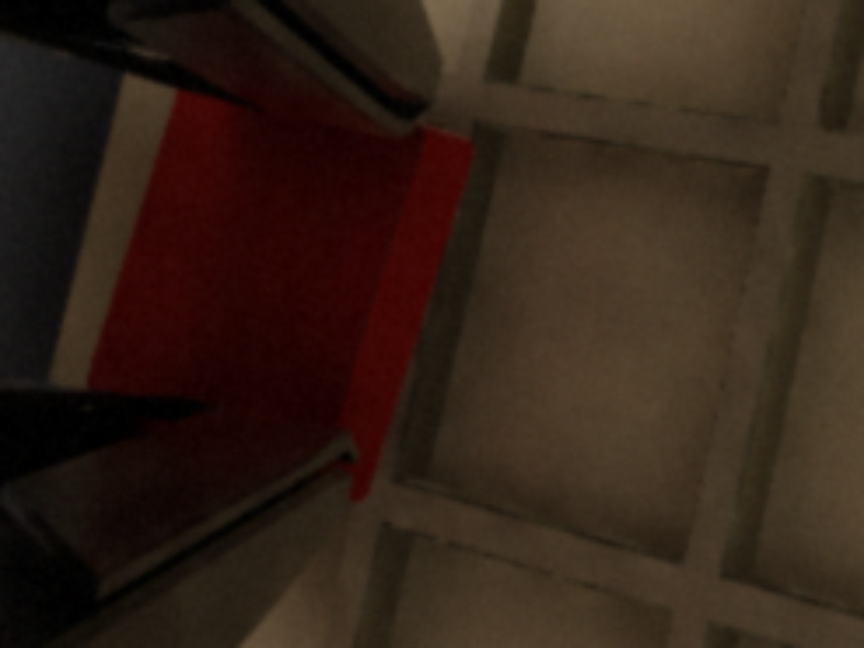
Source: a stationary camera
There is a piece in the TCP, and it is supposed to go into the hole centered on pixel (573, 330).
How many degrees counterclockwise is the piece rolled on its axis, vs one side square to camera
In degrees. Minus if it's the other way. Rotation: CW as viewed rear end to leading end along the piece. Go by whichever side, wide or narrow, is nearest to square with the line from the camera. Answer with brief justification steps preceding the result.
Across its leading end, its midline runs from (247, 447) to (356, 101)
Square to the camera, that would run from (265, 454) to (338, 97)
So it's rolled about 8° clockwise
So: -8
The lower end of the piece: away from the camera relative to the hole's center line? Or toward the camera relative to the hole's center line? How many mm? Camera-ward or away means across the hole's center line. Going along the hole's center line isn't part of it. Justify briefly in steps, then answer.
Leading end at (302, 274), hole at (573, 330)
Gap along the axis ≈ 9.7 mm
Pushed straight in, it lands at (400, 292)
Its miss has a component of 176.8 px away from the camera
Scale that way ≈ 10.57 px/mm
Offset = 176.8 / 10.57 = 16.7 mm
So: Away, 16.7 mm
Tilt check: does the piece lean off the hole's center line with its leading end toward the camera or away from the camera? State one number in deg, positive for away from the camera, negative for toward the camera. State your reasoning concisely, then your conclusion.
If it were straight, the piece would be seen about 47° from end-on
It's seen about 48° from end-on
Its rear end leans 48 - 47 = 1° away from the camera, so its leading end points toward the camera
So: -1
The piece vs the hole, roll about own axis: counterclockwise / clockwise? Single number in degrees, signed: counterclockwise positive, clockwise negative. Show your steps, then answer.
Across its leading end, its midline runs from (247, 447) to (356, 101)
Matched to the hole, that would run from (261, 453) to (342, 97)
So it's rolled about 6° clockwise
So: -6
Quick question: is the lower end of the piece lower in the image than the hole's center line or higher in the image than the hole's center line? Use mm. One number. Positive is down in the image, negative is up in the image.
-0.4
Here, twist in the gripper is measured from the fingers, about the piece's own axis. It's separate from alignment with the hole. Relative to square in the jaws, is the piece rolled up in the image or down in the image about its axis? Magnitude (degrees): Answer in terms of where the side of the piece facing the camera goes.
Down, 6°
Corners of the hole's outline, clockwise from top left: (475, 121), (767, 169), (681, 563), (392, 479)
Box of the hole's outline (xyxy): [392, 121, 767, 563]
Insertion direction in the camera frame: [0.50, 0.19, 0.85]
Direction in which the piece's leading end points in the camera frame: [0.51, 0.18, 0.84]
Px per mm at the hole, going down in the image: 14.5
